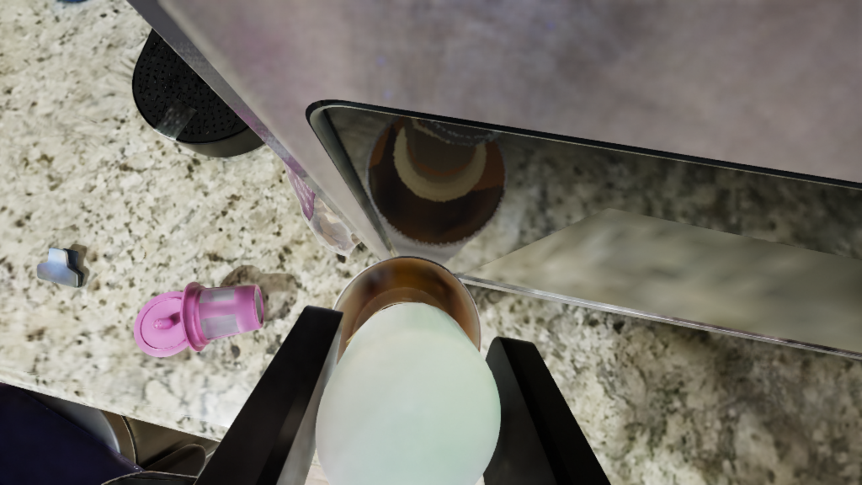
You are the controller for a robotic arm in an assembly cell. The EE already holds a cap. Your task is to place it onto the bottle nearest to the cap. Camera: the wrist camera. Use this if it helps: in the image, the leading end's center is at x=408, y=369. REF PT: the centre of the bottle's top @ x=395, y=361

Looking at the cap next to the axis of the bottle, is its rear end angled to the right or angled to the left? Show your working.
Leading end at x=408, y=369
20 mm back along its center line: x=415, y=406
If it were straight, that would be at x=405, y=394
The difference has a component of 10.3 px to the right
At about 5.83 px/mm, that's 10.3 / 5.83 = 1.8 mm
Its rear end leans asin(1.8 / 20) = 5° that way, so its leading end points to the left
Answer: Right
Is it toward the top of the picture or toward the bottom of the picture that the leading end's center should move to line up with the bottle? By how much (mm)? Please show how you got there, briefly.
Leading end at x=408, y=369, bottle at x=395, y=361
Gap along the axis ≈ 3.9 mm
Pushed straight on, it lands at x=409, y=365
Its miss has a component of 4.0 px toward the bottom of the picture
Scale that way ≈ 4.3 px/mm
Offset = 4.0 / 4.3 = 0.9 mm
Answer: Up, 0.9 mm
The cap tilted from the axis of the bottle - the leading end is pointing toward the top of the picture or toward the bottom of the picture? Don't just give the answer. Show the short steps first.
Leading end at x=408, y=369
20 mm back along its center line: x=415, y=406
If it were straight, that would be at x=405, y=394
The difference has a component of 12.9 px toward the bottom of the picture
At about 6.21 px/mm, that's 12.9 / 6.21 = 2.1 mm
Its rear end leans asin(2.1 / 20) = 6° that way, so its leading end points toward the top of the picture
Answer: Up
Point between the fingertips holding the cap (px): x=414, y=354
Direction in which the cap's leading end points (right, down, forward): [-0.13, 0.06, 0.99]
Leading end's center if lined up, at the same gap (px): x=393, y=365
